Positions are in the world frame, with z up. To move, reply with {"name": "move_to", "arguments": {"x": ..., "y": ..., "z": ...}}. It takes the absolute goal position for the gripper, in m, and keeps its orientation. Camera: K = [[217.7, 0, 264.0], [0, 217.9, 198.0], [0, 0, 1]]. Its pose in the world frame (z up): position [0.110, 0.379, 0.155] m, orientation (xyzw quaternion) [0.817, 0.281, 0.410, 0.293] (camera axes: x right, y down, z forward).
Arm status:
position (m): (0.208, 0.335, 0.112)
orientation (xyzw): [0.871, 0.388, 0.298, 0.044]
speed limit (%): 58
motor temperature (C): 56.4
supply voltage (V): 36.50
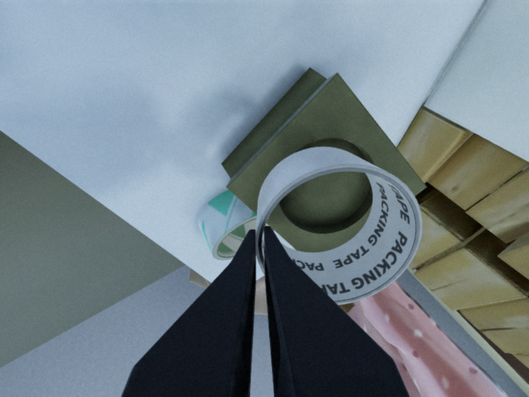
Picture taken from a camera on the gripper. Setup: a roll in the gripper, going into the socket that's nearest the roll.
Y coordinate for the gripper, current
0.335
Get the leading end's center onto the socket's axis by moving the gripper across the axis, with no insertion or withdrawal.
{"name": "move_to", "arguments": {"x": 0.215, "y": 0.347, "z": 0.119}}
